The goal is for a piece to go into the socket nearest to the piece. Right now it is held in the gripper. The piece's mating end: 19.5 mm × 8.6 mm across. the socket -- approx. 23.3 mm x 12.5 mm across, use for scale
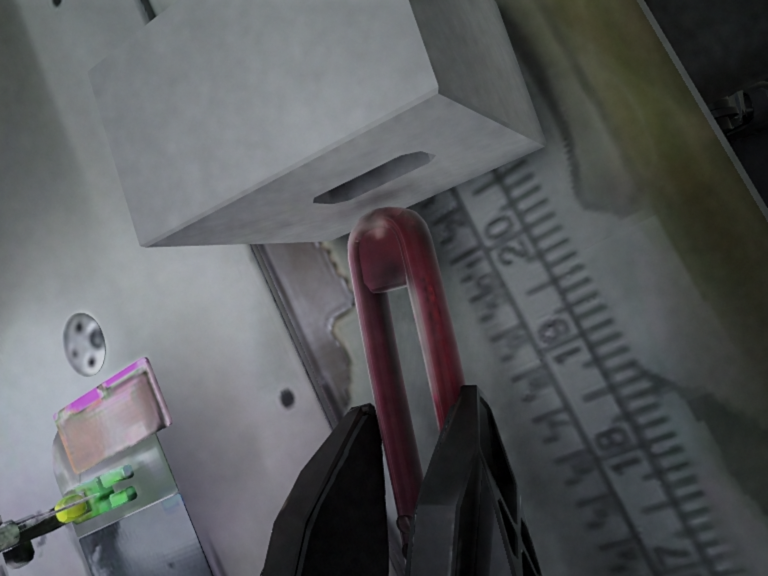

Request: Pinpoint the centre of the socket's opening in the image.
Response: x=373, y=179
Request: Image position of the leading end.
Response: x=381, y=209
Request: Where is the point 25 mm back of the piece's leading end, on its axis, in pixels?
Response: x=404, y=328
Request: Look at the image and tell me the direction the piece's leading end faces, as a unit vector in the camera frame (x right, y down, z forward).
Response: [-0.19, -0.98, 0.07]
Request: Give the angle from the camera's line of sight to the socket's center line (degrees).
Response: 76
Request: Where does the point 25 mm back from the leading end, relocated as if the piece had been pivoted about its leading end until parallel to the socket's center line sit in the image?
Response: x=419, y=324
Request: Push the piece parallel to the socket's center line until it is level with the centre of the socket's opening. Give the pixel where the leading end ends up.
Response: x=377, y=198
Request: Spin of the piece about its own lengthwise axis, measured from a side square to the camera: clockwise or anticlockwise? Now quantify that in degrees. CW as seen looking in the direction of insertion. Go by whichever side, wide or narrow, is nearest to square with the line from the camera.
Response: 35° anticlockwise
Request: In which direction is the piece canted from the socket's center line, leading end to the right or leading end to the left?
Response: Right
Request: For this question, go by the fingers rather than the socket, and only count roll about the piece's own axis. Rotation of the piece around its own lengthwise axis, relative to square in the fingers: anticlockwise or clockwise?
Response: Anticlockwise
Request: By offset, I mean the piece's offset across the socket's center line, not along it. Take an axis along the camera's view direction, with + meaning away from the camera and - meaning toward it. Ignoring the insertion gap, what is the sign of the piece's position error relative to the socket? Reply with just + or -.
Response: +
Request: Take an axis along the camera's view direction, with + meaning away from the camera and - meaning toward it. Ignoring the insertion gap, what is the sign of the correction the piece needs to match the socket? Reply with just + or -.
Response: -
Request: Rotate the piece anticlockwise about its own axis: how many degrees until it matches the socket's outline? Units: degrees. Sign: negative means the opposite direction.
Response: -8
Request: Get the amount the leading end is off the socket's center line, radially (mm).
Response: 16.3
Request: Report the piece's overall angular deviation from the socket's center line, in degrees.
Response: 7
